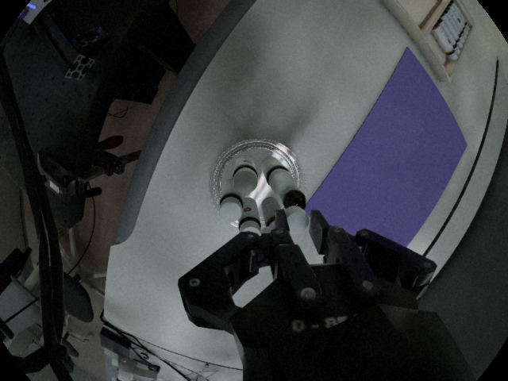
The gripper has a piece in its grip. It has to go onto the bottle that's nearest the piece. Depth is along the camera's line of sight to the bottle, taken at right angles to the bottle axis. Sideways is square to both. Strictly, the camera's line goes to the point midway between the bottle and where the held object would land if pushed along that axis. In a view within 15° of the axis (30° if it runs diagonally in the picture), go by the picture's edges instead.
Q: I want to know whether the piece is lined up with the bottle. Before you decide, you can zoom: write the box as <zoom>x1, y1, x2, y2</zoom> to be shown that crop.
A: <zoom>230, 170, 330, 270</zoom>
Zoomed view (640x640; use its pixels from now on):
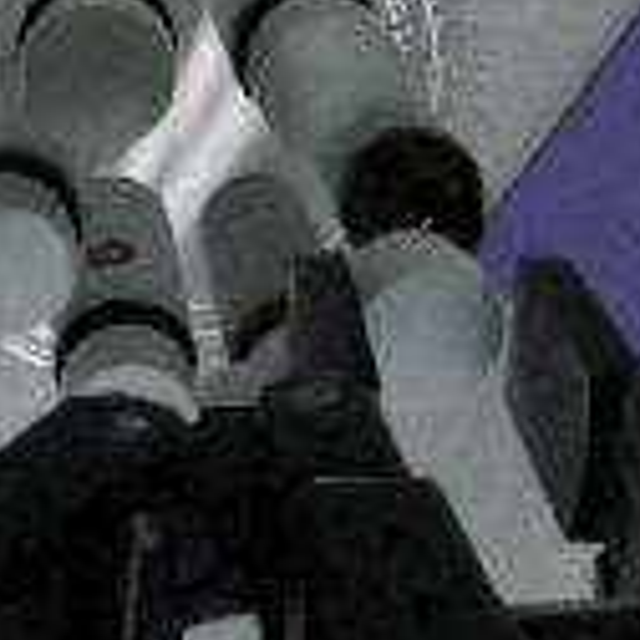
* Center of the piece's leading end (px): (403, 298)
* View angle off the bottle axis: 28°
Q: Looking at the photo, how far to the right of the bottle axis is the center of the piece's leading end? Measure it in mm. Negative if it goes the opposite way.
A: -8.5
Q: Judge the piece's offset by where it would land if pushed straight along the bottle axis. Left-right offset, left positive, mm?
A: 8.5 mm
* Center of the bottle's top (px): (429, 228)
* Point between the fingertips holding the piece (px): (420, 319)
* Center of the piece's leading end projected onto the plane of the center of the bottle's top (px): (371, 239)
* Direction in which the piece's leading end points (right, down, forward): [-0.06, -0.30, 0.95]
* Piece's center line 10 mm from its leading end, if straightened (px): (420, 331)
